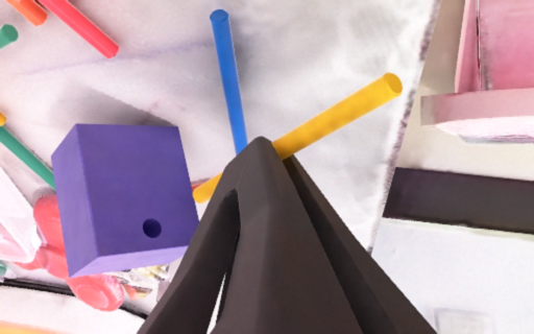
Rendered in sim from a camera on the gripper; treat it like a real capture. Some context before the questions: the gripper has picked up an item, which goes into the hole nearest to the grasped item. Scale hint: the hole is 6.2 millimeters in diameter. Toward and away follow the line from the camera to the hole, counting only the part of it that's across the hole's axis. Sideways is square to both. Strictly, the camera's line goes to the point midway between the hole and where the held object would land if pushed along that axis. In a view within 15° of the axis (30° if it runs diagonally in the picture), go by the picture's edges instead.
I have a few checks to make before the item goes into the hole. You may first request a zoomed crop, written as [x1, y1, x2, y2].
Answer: [130, 150, 270, 290]
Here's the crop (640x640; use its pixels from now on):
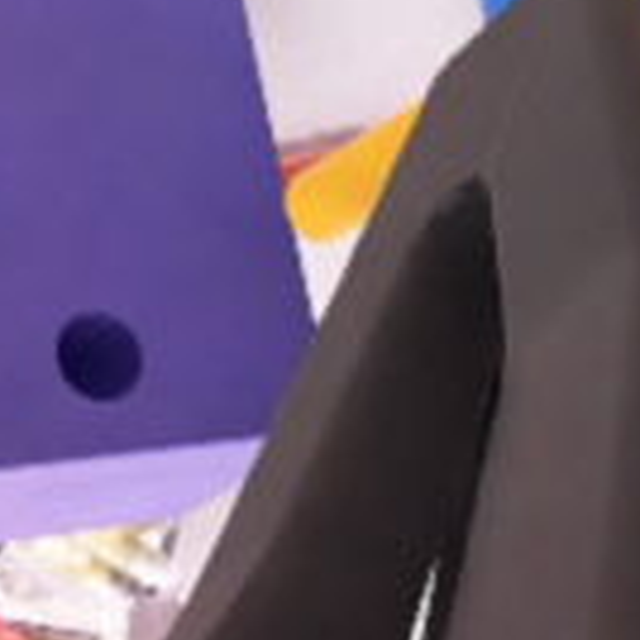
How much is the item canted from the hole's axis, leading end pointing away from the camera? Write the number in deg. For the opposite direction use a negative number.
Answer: 3
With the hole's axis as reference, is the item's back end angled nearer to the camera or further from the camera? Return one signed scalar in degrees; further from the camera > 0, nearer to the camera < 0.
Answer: -3
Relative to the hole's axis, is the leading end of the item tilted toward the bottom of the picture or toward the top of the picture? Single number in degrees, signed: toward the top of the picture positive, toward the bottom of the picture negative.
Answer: 2
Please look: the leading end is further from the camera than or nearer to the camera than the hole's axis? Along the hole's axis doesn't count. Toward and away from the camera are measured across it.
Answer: Further
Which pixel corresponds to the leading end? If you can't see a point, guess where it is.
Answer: [316, 208]
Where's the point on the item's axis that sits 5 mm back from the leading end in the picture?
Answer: [355, 185]
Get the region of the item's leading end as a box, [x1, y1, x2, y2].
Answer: [282, 171, 350, 245]
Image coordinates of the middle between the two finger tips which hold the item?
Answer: [588, 38]
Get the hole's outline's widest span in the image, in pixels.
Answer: 94
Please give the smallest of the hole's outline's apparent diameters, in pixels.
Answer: 82
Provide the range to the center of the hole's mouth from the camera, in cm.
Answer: 17.2 cm
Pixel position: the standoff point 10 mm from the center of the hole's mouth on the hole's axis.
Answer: [168, 309]
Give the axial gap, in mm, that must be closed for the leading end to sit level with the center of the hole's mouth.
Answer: 19 mm
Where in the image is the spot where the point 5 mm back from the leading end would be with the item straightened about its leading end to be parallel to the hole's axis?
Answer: [356, 180]
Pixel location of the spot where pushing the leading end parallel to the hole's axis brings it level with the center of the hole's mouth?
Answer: [181, 300]
